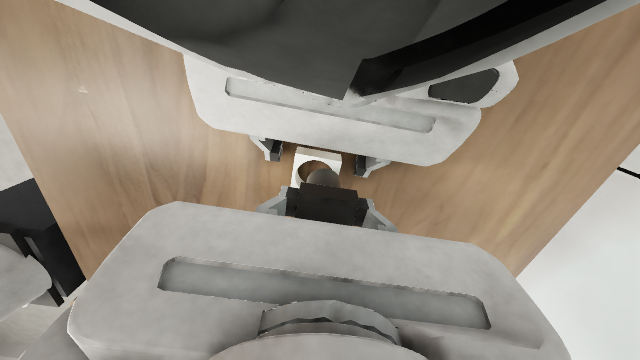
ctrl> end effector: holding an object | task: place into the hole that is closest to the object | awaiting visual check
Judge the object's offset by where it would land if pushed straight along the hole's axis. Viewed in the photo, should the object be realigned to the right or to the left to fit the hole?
Left

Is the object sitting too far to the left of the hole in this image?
No

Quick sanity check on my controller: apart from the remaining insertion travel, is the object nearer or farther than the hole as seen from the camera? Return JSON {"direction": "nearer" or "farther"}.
{"direction": "farther"}
